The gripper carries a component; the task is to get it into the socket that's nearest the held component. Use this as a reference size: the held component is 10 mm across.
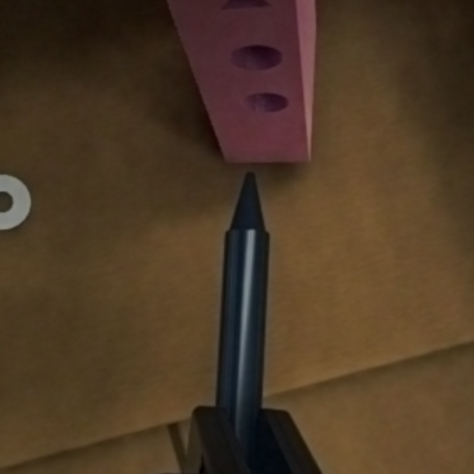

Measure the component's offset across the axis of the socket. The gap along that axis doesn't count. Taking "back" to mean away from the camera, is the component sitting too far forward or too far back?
too far forward

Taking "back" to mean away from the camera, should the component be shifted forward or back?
back

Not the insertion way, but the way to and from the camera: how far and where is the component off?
4.4 mm too close to the camera
